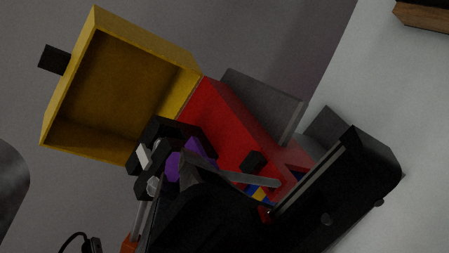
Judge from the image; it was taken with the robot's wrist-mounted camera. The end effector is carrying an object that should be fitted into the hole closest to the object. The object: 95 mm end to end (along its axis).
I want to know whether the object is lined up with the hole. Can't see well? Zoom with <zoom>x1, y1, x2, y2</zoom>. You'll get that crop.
<zoom>230, 120, 330, 220</zoom>
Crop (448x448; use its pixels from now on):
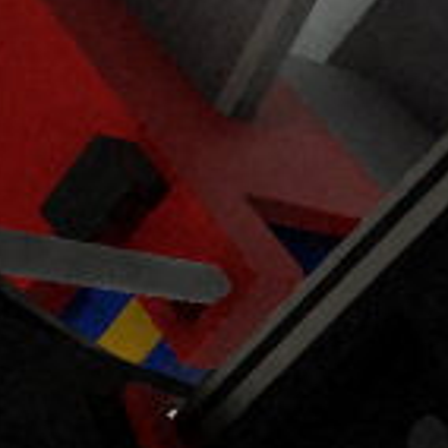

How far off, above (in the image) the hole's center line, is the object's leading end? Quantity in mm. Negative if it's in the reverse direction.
2.8

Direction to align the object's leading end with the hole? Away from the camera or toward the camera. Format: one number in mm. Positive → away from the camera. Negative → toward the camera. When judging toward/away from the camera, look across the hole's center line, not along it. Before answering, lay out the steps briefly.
Leading end at (226, 287), hole at (180, 298)
Gap along the axis ≈ 1.3 mm
Pushed straight in, it lands at (231, 287)
Its miss has a component of 48.8 px toward the camera
Scale that way ≈ 4.89 px/mm
Offset = 48.8 / 4.89 = 10.0 mm
=> 10.0

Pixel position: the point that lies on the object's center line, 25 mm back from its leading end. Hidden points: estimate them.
(125, 270)

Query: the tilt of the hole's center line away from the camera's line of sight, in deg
39

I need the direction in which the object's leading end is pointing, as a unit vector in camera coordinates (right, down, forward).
[0.71, 0.21, 0.68]

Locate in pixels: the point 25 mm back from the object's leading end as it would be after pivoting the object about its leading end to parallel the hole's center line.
(122, 271)
